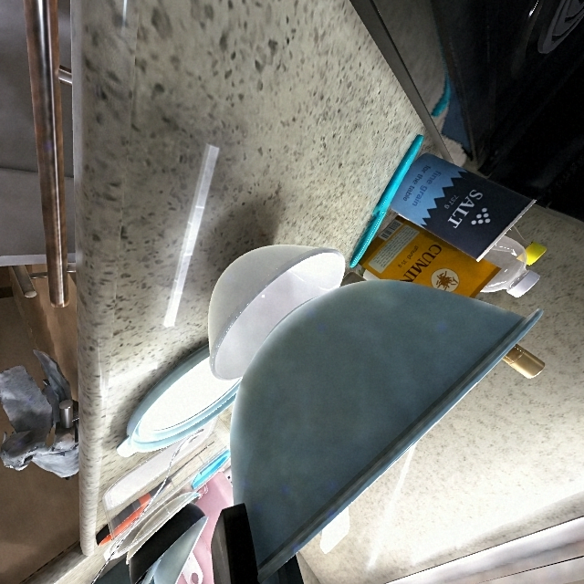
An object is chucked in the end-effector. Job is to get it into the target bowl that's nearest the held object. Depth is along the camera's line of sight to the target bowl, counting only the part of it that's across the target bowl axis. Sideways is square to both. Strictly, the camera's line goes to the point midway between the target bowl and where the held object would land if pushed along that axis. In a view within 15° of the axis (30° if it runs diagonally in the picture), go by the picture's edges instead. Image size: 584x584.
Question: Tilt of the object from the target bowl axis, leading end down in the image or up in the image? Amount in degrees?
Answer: up, 4°
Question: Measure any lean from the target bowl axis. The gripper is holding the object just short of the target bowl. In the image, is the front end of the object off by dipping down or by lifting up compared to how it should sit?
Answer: up
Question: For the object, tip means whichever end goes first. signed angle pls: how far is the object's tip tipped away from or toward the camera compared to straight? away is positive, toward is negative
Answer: +11°
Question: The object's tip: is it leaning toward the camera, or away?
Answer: away
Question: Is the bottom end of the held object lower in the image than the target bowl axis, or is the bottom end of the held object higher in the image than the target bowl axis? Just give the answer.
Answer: higher
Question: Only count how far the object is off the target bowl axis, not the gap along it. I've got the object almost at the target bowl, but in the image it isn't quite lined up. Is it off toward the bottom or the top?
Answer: top
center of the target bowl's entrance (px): (285, 320)
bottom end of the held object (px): (305, 337)
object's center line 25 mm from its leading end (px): (327, 363)
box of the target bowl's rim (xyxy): [215, 253, 339, 378]
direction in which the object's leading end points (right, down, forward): [-0.57, -0.60, 0.57]
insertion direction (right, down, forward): [-0.68, -0.62, 0.40]
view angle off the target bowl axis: 70°
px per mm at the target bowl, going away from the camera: 0.5
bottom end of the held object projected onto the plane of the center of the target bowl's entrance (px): (284, 317)
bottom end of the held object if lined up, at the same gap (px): (305, 339)
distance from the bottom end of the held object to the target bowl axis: 5.1 mm
